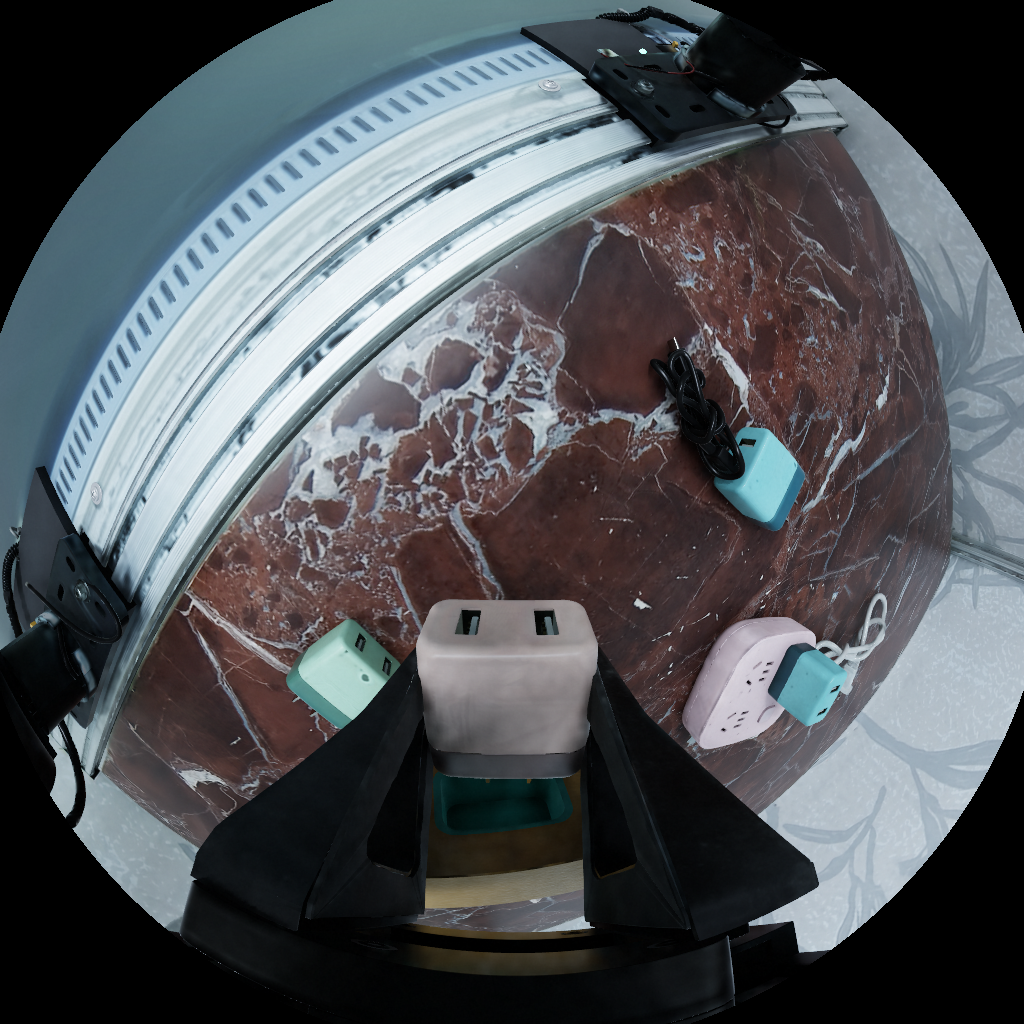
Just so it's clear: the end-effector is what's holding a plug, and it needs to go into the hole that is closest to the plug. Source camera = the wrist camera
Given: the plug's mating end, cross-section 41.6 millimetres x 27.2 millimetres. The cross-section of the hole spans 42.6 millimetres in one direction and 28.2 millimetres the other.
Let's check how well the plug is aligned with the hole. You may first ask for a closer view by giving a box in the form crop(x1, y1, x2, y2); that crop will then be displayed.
crop(310, 560, 730, 980)
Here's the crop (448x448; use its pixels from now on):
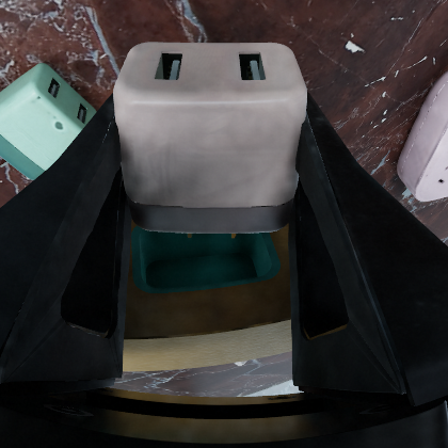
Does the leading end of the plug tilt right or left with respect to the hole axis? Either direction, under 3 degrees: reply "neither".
neither
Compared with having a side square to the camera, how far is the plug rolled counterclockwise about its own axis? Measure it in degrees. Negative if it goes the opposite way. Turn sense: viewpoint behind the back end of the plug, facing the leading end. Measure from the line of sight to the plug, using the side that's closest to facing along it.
-1
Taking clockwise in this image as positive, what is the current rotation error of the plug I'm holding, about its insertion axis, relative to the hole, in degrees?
+10°
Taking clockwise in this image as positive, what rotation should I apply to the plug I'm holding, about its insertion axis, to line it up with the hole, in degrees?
-10°
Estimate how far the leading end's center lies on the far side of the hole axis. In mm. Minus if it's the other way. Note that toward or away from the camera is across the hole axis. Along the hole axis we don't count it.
-4.7
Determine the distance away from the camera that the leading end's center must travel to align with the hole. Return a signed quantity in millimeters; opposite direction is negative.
4.7
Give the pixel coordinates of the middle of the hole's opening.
(203, 251)
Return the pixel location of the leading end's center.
(211, 232)
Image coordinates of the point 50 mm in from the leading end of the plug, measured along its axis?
(210, 105)
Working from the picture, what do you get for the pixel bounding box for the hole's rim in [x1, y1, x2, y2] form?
[138, 214, 275, 289]
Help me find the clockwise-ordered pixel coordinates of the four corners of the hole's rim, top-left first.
(138, 225), (254, 214), (275, 273), (142, 289)
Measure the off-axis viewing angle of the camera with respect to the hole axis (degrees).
33 degrees
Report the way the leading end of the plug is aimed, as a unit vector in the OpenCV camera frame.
[0.00, 0.97, 0.23]
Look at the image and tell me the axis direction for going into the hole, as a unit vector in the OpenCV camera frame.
[-0.03, 0.97, 0.23]
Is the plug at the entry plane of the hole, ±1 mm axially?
No
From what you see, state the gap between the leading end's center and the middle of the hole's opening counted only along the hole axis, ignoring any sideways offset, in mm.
18.5 mm
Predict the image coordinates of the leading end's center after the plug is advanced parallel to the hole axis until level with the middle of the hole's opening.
(210, 262)
